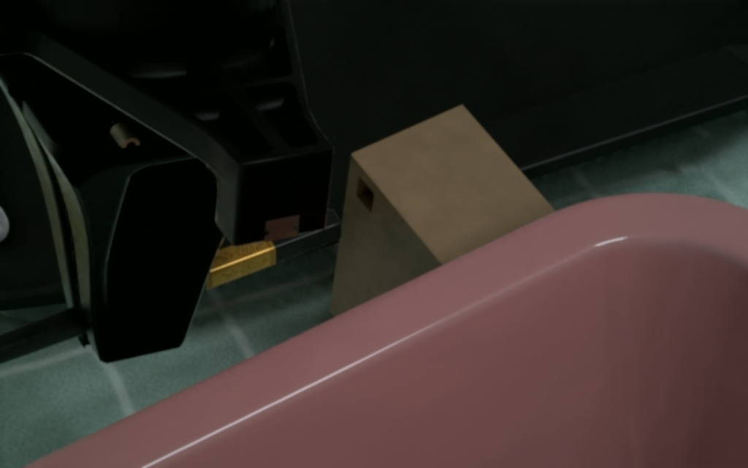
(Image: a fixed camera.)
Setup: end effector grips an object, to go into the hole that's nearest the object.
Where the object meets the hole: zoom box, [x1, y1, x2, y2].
[210, 120, 400, 310]
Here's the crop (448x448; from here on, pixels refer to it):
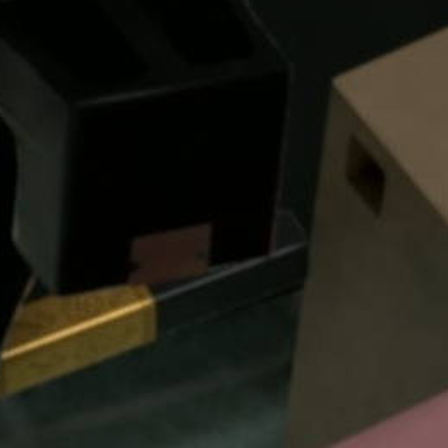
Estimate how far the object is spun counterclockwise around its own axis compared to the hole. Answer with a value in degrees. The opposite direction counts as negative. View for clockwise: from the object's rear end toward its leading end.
2
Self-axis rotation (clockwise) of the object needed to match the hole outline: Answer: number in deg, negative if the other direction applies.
2
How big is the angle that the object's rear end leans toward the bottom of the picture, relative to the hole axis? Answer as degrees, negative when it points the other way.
-4
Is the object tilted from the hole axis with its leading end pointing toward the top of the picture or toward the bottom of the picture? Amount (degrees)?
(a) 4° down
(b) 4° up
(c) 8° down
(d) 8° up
a
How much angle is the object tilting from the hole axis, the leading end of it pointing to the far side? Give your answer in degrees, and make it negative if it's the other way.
-6
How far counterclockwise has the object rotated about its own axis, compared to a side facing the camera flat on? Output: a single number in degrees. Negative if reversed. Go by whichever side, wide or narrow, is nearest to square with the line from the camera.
36
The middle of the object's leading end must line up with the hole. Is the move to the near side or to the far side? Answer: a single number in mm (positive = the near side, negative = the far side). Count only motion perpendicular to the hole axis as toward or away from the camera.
4
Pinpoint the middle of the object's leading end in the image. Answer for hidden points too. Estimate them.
[301, 243]
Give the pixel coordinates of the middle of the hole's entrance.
[365, 175]
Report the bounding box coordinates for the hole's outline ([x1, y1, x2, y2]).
[343, 129, 387, 221]
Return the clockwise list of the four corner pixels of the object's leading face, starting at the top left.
[289, 204], [314, 242], [312, 281], [288, 244]
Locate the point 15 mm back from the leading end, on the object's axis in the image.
[169, 292]
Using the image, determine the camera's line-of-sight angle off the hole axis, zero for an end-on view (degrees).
65°
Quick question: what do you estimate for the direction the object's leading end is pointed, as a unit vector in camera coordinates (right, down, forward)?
[0.89, -0.34, 0.31]
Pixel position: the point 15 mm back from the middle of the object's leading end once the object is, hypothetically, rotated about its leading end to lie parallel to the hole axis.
[178, 299]
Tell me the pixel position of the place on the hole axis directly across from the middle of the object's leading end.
[300, 205]
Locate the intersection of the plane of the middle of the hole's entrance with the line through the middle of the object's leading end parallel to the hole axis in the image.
[365, 213]
